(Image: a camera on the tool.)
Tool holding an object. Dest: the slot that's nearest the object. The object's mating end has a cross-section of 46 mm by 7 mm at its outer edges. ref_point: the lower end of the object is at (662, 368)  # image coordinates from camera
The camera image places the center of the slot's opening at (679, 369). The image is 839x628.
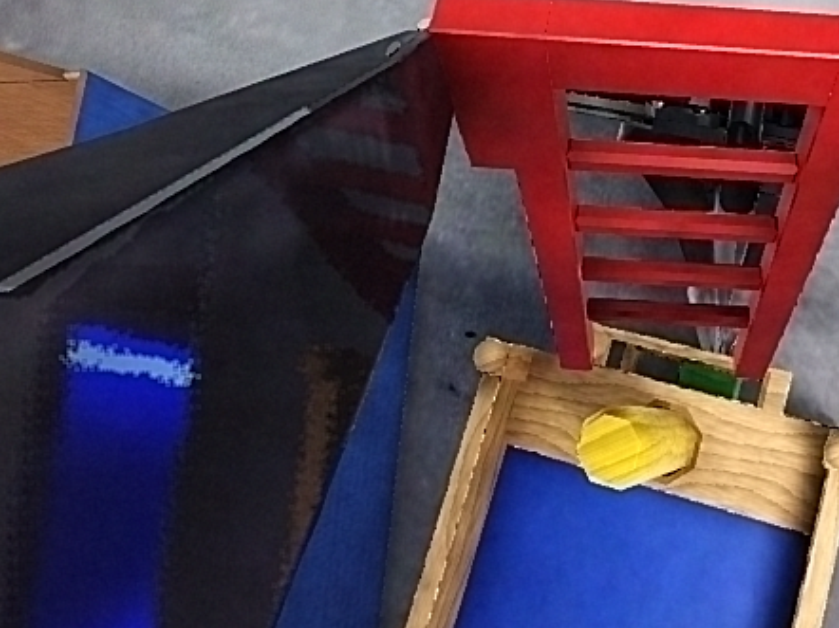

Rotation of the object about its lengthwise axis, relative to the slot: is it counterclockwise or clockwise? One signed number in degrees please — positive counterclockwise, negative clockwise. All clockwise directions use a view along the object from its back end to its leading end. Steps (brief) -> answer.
Across its leading end, its midline runs from (569, 363) to (755, 372)
Matched to the slot, that would run from (574, 342) to (753, 393)
So it's rolled about 14° counterclockwise
Answer: 14

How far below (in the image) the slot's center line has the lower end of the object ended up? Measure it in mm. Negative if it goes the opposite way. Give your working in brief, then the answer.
Leading end at (662, 368), slot at (679, 369)
Gap along the axis ≈ 38.5 mm
Pushed straight in, it lands at (689, 377)
Its miss has a component of 8.6 px down in the image
Scale that way ≈ 3.51 px/mm
Offset = 8.6 / 3.51 = 2.5 mm
Answer: 2.5

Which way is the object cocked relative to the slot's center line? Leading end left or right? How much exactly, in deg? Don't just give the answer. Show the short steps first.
Leading end at (662, 368)
50 mm back along its center line: (673, 259)
If it were straight, that would be at (603, 346)
The difference has a component of 63.8 px right
At about 5.74 px/mm, that's 63.8 / 5.74 = 11.1 mm
Its back end leans asin(11.1 / 50) = 13° that way, so its leading end points left
Answer: Left, 13 deg

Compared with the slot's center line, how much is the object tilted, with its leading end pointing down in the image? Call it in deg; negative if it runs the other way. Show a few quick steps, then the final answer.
Leading end at (662, 368)
50 mm back along its center line: (673, 259)
If it were straight, that would be at (603, 346)
The difference has a component of 89.1 px up in the image
At about 5.81 px/mm, that's 89.1 / 5.81 = 15.3 mm
Its back end leans asin(15.3 / 50) = 18° that way, so its leading end points down in the image
Answer: 18

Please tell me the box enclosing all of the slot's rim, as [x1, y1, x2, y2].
[597, 334, 766, 405]

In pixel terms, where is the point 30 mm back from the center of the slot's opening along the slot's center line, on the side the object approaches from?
(658, 360)
